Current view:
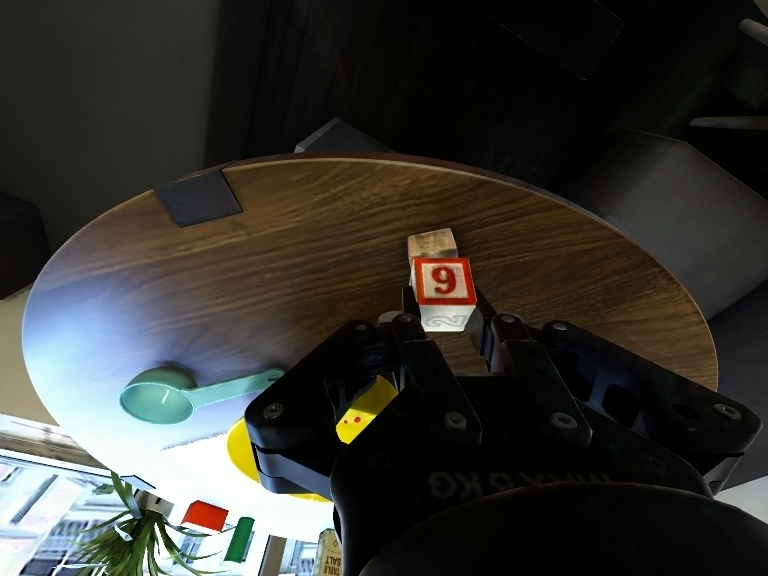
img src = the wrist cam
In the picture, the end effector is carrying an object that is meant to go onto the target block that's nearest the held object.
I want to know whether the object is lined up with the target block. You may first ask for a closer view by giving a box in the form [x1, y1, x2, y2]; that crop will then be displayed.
[390, 220, 530, 360]
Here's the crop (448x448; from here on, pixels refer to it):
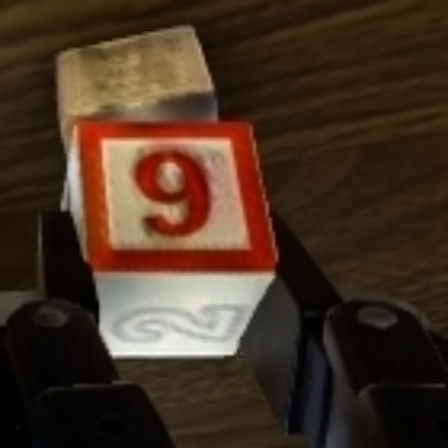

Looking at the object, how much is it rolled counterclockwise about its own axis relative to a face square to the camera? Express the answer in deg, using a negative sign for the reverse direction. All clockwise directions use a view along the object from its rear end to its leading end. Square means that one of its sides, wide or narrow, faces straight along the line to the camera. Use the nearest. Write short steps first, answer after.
Across its leading end, its midline runs from x=65, y=171 to x=230, y=172
Square to the camera, that would run from x=66, y=181 to x=232, y=161
So it's rolled about 13° clockwise
Answer: -13

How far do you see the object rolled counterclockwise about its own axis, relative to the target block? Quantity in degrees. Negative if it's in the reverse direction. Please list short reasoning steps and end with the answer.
Across its leading end, its midline runs from x=65, y=171 to x=230, y=172
Matched to the target block, that would run from x=67, y=184 to x=232, y=158
So it's rolled about 16° clockwise
Answer: -16

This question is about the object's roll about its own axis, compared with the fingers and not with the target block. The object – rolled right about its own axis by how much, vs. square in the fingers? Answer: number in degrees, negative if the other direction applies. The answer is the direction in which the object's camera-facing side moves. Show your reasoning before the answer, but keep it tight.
Across its leading end, its midline runs from x=65, y=171 to x=230, y=172
Square in the fingers, that would run from x=65, y=172 to x=230, y=171
So it's rolled about 1° right
Answer: 1

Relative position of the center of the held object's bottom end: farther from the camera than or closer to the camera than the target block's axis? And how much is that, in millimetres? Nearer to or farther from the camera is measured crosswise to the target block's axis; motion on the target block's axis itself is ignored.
Closer, 4.2 mm

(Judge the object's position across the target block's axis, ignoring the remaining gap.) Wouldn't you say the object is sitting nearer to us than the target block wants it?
Yes

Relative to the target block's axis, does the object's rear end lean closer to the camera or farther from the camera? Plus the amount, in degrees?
Farther, 21°

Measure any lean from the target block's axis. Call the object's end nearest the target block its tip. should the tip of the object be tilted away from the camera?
yes
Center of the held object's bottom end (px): x=148, y=171
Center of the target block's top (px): x=146, y=169
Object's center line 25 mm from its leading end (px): x=162, y=294
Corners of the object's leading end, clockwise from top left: x=74, y=117, x=251, y=119, x=211, y=218, x=58, y=216
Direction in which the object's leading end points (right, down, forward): [0.00, -0.84, 0.54]
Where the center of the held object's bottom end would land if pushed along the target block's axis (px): x=144, y=151
